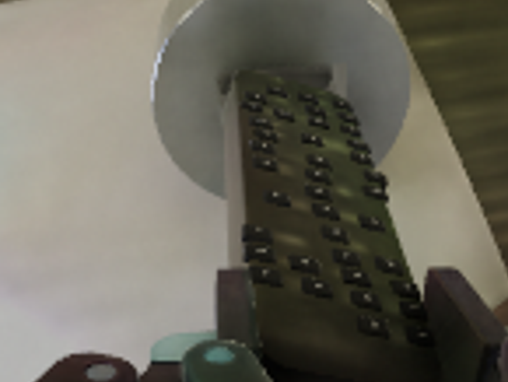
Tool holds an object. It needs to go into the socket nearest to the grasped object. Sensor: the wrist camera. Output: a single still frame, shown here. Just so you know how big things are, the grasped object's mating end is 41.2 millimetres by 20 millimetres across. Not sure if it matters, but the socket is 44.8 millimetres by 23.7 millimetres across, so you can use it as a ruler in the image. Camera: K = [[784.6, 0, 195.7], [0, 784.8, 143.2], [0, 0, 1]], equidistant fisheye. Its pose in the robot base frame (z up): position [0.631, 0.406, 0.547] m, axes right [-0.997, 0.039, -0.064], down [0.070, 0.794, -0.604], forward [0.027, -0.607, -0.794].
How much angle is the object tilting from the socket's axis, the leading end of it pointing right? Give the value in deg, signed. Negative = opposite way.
1

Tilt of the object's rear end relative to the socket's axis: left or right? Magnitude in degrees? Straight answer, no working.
1° left

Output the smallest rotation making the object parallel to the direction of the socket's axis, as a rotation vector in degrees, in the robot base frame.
[-1, -1, 1]

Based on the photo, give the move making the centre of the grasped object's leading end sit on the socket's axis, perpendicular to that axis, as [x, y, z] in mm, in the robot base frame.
[0.0, 0.0, -0.1]

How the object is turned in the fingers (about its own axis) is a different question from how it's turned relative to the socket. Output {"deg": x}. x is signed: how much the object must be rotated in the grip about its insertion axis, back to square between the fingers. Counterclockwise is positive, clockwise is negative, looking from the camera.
{"deg": 14}

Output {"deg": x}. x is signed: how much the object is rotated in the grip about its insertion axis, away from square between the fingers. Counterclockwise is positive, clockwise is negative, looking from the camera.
{"deg": -14}

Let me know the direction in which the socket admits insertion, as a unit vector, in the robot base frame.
[0.00, -0.91, -0.42]

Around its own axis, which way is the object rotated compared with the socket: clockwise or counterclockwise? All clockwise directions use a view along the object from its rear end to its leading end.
Clockwise

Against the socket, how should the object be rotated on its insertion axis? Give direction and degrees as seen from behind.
Anticlockwise 19°

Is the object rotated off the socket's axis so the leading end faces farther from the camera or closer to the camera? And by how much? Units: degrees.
1° farther

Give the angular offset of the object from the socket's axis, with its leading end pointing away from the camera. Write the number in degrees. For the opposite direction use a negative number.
1

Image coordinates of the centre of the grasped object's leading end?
[283, 102]

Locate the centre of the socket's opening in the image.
[283, 99]

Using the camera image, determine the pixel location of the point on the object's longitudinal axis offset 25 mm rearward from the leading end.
[290, 134]

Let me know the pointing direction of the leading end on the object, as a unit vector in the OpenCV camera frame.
[0.02, -0.46, 0.89]

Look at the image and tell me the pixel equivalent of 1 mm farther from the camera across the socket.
2.6

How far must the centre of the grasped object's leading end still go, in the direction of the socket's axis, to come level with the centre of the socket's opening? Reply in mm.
Can't tell exactly at this size: probably 0 to 9 mm. A closer look would settle it.

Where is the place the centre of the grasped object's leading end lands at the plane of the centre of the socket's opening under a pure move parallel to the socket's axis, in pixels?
[283, 98]

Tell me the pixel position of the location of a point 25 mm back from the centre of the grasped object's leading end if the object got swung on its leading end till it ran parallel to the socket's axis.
[292, 135]
